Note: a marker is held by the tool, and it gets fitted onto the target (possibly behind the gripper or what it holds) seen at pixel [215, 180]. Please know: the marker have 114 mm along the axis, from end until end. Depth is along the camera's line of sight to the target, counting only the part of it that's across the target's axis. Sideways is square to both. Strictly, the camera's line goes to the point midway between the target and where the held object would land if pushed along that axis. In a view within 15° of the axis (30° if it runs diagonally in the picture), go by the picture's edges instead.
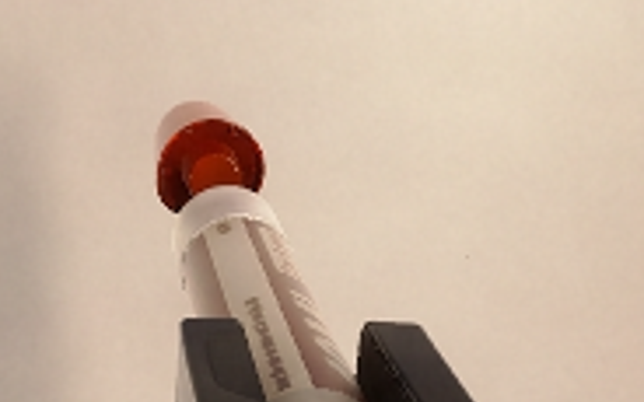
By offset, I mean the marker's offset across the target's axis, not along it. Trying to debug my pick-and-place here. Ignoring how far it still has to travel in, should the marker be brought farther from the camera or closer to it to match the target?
Closer
